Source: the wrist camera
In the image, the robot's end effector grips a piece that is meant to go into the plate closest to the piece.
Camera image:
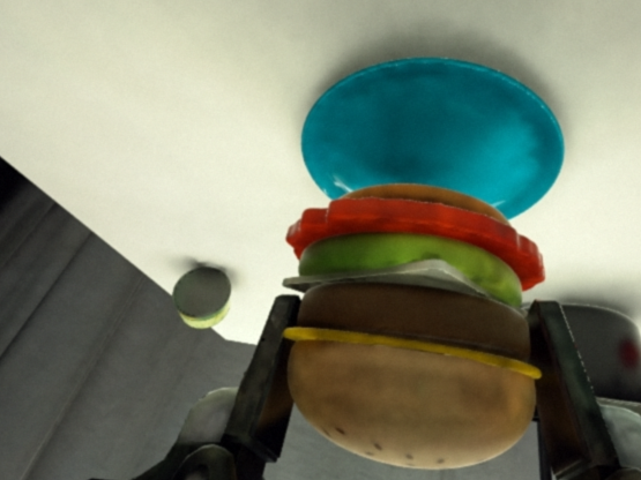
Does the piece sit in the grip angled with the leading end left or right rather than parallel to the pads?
Right
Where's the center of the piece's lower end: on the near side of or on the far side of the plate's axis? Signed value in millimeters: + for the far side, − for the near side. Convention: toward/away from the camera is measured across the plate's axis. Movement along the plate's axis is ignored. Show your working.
Leading end at (416,225), plate at (427,173)
Gap along the axis ≈ 26.2 mm
Pushed straight in, it lands at (422,169)
Its miss has a component of 4.4 px to the near side
Scale that way ≈ 1.59 px/mm
Offset = 4.4 / 1.59 = 2.8 mm
Final answer: -2.8
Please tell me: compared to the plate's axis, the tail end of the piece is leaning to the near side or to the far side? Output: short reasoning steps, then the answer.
If it were straight, the piece would be seen about 60° from end-on
It's seen about 66° from end-on
Its tail end leans 66 - 60 = 6° to the far side, so its leading end points to the near side
Final answer: Far side
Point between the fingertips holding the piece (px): (413,291)
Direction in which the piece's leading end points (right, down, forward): [0.12, -0.88, 0.46]
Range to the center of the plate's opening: 13.2 cm
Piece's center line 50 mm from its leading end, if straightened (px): (400,386)
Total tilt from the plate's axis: 6°
